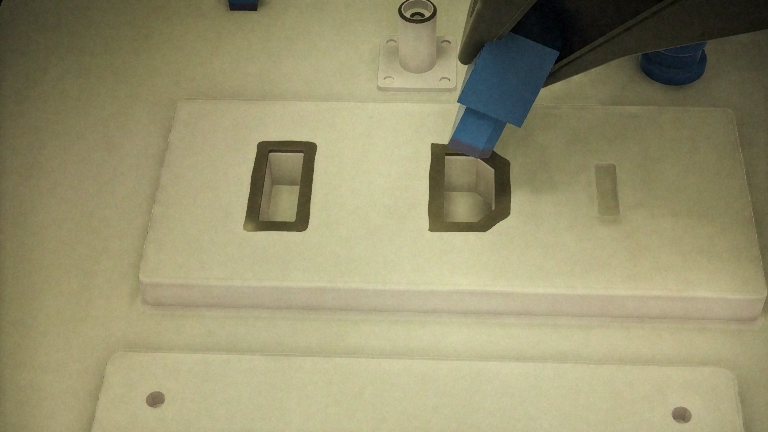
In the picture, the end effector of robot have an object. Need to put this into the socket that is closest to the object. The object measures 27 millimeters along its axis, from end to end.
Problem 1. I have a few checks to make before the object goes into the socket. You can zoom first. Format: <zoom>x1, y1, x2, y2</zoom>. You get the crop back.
<zoom>290, 0, 620, 330</zoom>
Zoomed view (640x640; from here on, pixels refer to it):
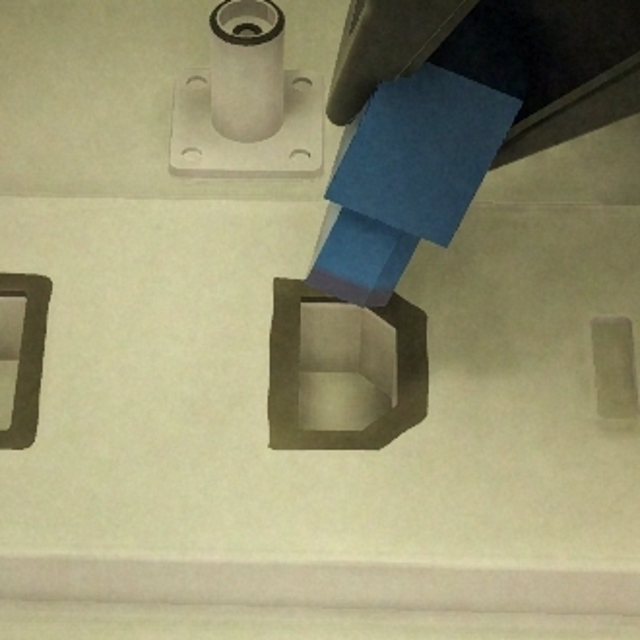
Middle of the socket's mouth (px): (347, 362)
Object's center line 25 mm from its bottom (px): (459, 44)
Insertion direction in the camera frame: [0.02, 0.66, 0.75]
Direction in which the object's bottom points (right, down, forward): [-0.35, 0.76, 0.55]
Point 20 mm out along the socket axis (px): (353, 221)
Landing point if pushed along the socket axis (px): (350, 363)
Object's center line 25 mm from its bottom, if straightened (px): (362, 63)

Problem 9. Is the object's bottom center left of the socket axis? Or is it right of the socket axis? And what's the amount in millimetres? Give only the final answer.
0 mm

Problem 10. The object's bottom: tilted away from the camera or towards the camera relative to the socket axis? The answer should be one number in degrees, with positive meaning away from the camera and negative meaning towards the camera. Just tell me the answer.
-14.4

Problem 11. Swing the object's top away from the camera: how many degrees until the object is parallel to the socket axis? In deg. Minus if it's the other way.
-14.4
